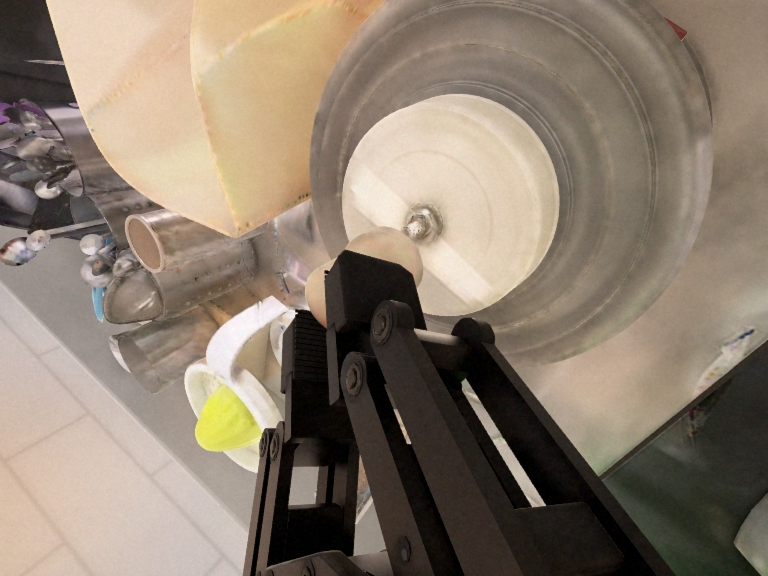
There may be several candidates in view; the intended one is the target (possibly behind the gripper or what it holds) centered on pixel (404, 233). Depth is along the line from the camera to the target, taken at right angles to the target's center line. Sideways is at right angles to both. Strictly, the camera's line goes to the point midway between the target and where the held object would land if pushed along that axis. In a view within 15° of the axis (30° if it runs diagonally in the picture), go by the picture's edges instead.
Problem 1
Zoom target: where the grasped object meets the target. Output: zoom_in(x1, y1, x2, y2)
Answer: zoom_in(340, 180, 540, 380)
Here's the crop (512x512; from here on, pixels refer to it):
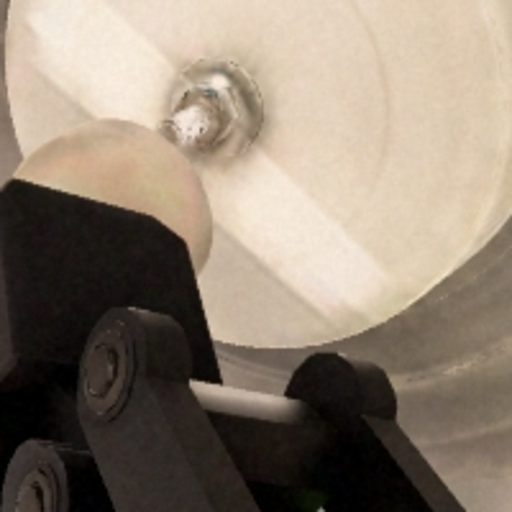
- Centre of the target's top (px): (166,137)
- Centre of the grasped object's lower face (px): (125,212)
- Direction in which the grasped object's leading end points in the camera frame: [0.50, -0.41, 0.76]
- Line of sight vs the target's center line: 34°
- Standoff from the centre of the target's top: 29.2 mm
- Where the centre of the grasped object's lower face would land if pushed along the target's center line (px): (237,139)
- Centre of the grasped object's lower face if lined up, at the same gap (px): (46,206)
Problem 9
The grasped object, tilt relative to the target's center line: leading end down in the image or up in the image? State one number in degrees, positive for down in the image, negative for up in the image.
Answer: -2
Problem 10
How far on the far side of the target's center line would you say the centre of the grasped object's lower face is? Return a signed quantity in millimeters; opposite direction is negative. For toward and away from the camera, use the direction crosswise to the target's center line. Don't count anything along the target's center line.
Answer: -9.7
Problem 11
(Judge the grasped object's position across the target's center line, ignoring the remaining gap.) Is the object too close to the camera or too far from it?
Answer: Too close
